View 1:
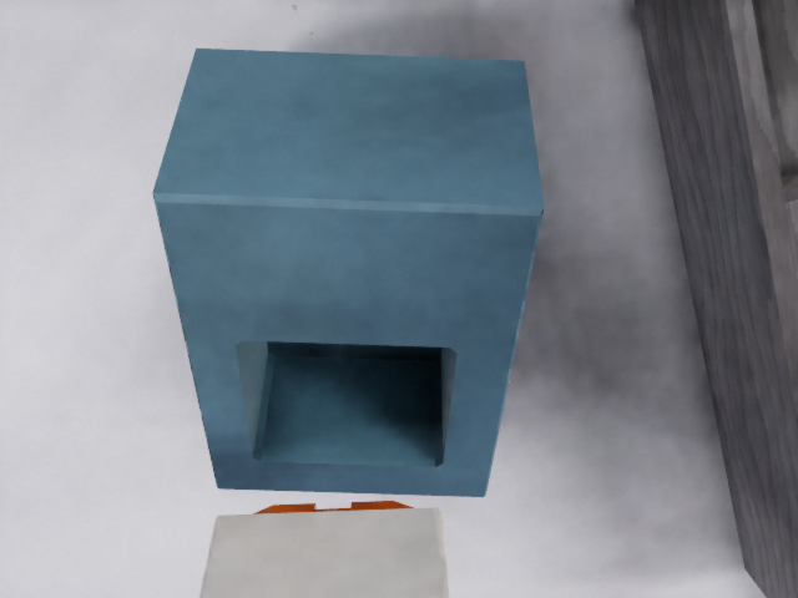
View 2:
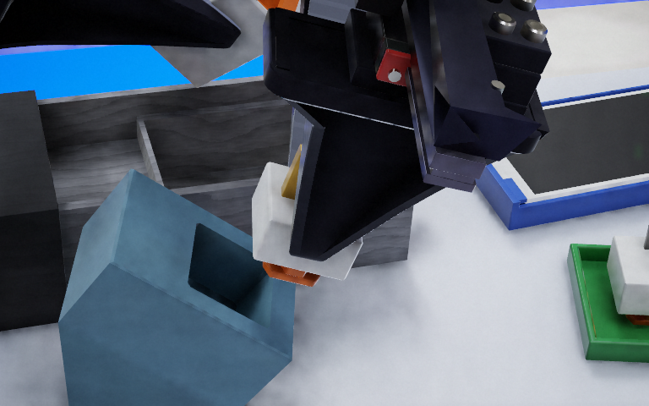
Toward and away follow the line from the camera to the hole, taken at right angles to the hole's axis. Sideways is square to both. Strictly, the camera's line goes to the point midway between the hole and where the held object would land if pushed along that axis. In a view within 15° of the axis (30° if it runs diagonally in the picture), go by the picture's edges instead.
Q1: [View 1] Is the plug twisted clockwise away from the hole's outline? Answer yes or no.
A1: No
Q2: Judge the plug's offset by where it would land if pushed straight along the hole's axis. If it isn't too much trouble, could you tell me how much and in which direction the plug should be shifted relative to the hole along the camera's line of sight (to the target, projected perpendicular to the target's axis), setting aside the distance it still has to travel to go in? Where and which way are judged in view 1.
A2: 8.5 mm toward the camera
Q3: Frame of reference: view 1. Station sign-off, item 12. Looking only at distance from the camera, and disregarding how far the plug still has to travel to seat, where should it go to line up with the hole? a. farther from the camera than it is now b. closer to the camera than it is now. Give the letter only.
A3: b
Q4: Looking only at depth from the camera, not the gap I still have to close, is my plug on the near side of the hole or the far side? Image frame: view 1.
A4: It's on the far side.
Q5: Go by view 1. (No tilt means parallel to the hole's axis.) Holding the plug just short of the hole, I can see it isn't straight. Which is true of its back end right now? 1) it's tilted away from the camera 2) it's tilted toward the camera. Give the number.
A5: 2
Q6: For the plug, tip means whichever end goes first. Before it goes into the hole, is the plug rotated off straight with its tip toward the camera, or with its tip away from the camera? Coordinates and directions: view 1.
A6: It's rotated with its tip away from the camera.
